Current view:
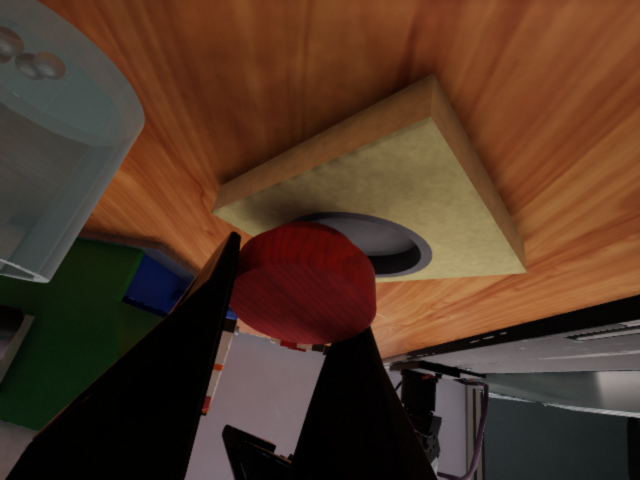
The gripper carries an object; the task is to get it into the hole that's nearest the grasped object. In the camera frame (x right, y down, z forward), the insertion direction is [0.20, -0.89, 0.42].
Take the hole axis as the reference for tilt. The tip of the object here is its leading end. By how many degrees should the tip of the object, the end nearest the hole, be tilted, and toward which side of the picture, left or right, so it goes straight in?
4.3° to the right
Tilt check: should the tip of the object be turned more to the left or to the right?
right
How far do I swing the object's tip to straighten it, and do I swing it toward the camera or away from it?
19.7°, toward the camera
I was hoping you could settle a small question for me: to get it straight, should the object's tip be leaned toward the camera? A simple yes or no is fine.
Yes
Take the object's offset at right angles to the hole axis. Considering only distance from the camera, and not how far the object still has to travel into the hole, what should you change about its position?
Move it farther from the camera
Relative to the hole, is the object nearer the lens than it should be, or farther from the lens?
Nearer
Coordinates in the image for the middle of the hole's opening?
(354,251)
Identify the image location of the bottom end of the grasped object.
(308,258)
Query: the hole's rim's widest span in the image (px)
129 px
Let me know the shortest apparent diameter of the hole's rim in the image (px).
53 px
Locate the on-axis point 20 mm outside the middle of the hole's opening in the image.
(347,289)
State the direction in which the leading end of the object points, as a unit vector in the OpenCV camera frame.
[0.10, -0.71, 0.70]
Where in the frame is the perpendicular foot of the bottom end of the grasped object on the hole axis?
(350,272)
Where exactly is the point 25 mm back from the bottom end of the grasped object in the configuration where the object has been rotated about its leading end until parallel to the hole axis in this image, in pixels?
(295,311)
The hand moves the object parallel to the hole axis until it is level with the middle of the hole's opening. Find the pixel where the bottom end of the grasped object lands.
(313,236)
